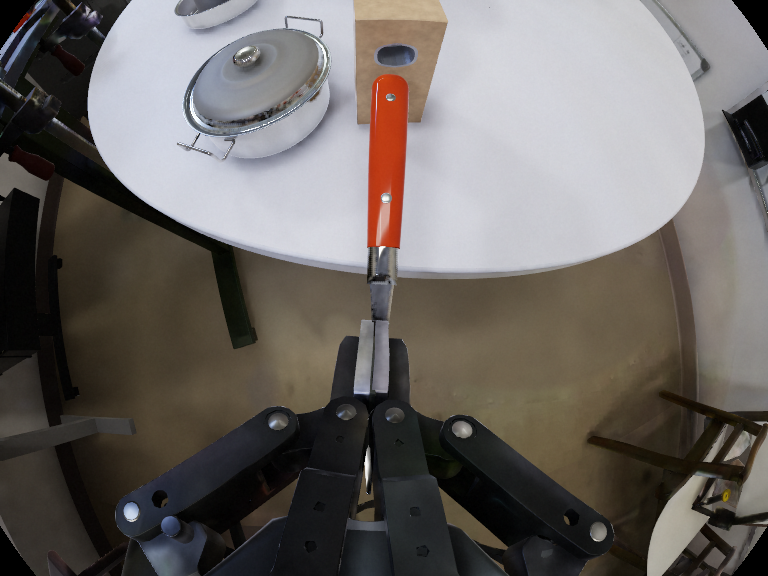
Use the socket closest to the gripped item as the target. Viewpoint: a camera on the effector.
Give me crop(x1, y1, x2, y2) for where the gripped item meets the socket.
crop(310, 20, 490, 200)
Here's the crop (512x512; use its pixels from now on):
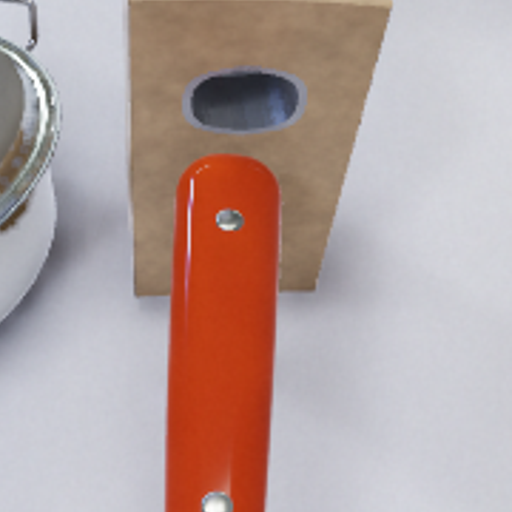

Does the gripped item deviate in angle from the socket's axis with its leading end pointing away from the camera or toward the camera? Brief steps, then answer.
If it were straight, the gripped item would be seen about 44° from end-on
It's seen about 50° from end-on
Its back end leans 50 - 44 = 6° away from the camera, so its leading end points toward the camera
=> toward

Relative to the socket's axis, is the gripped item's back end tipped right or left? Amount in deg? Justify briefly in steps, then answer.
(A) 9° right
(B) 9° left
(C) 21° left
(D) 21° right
Leading end at (230, 161)
50 mm back along its center line: (219, 409)
If it were straight, that would be at (265, 392)
The difference has a component of 49.1 px left
At about 6.66 px/mm, that's 49.1 / 6.66 = 7.4 mm
Its back end leans asin(7.4 / 50) = 9° that way, so its leading end points right
=> B

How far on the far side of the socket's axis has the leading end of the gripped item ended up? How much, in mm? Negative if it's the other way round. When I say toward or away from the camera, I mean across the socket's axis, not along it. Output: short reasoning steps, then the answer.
Leading end at (230, 161), socket at (244, 101)
Gap along the axis ≈ 11.7 mm
Pushed straight in, it lands at (223, 120)
Its miss has a component of 15.5 px away from the camera
Scale that way ≈ 3.88 px/mm
Offset = 15.5 / 3.88 = 4.0 mm
=> +4.0

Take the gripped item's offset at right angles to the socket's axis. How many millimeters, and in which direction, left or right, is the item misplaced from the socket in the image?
4.4 mm, left

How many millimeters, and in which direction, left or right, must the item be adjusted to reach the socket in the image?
4.4 mm, right
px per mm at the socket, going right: 5.7
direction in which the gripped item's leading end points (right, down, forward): [0.04, -1.00, 0.01]
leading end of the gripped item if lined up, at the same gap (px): (252, 142)
